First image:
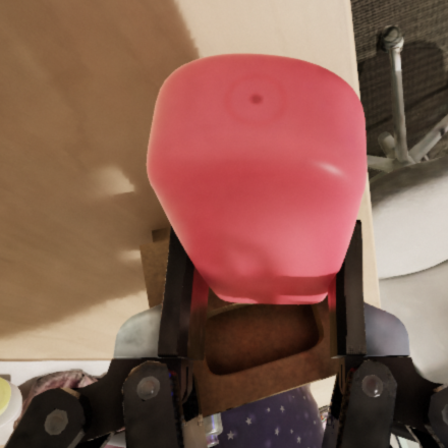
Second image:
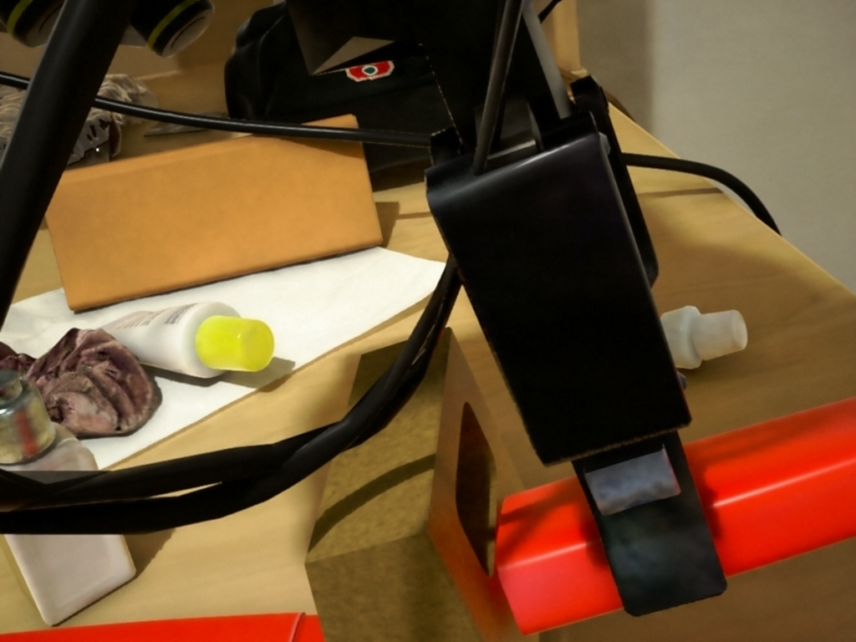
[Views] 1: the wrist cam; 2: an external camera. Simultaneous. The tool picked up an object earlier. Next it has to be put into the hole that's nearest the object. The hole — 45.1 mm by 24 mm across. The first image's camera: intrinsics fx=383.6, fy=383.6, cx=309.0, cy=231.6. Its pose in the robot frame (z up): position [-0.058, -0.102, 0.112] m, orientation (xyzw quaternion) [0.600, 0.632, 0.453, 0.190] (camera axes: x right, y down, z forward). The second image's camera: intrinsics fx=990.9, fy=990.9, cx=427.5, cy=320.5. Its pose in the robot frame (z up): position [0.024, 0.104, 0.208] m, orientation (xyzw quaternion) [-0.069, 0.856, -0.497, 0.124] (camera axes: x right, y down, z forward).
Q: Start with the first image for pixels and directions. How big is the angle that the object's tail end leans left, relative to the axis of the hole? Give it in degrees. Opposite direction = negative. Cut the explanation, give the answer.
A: +3.1

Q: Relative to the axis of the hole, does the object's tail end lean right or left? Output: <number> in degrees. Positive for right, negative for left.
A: -3.1

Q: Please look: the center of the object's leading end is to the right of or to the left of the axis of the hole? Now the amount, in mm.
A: Right, 3.3 mm

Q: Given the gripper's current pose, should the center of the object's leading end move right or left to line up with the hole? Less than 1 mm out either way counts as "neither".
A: Left

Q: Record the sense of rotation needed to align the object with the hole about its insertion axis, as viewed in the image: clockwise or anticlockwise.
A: anticlockwise

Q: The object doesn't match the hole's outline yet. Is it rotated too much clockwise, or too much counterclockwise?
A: It's rotated too much clockwise.

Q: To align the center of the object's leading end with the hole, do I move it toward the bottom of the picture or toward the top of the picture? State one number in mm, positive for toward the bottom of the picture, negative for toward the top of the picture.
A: +19.5

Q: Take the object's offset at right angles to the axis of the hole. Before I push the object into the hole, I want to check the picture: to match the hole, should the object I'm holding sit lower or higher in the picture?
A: lower

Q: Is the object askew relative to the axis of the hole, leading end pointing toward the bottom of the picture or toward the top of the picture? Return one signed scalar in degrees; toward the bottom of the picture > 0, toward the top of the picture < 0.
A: -1.1

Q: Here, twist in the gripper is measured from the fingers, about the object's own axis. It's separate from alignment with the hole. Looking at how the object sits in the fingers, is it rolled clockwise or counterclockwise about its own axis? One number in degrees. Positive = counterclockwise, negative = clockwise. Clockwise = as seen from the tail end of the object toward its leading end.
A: -1.1
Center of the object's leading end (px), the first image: (272, 276)
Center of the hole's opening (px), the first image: (261, 329)
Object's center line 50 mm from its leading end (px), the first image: (268, 235)
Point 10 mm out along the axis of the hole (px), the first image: (261, 326)
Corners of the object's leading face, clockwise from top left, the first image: (219, 248), (326, 252), (326, 305), (214, 302)
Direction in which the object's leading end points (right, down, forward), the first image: [-0.07, 0.33, 0.94]
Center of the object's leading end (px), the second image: (514, 561)
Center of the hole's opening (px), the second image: (477, 484)
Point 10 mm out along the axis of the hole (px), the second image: (518, 473)
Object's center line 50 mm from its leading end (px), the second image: (724, 499)
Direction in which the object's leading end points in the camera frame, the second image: [-0.92, 0.33, 0.21]
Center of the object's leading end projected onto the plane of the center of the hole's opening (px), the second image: (503, 564)
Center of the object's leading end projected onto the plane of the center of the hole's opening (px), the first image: (272, 278)

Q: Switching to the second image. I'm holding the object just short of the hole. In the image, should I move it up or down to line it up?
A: up

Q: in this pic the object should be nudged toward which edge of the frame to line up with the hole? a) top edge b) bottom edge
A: a
